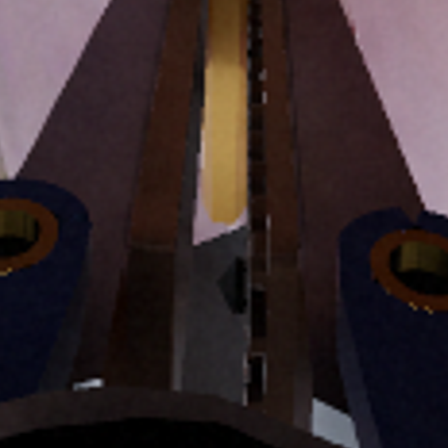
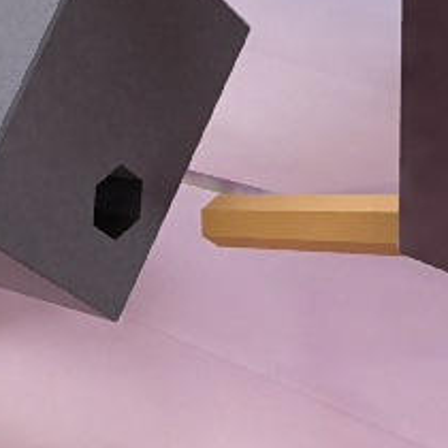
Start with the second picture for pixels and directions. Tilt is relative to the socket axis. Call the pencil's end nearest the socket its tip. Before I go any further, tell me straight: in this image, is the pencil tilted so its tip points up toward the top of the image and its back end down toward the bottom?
No
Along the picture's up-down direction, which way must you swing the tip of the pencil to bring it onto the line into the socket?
Upward
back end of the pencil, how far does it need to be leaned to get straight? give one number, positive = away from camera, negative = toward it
+6°
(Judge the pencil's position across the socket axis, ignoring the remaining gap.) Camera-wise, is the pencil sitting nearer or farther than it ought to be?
farther
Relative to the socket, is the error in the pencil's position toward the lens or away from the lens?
Away from the lens
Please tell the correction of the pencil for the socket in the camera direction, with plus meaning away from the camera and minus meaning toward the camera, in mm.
-5.9 mm
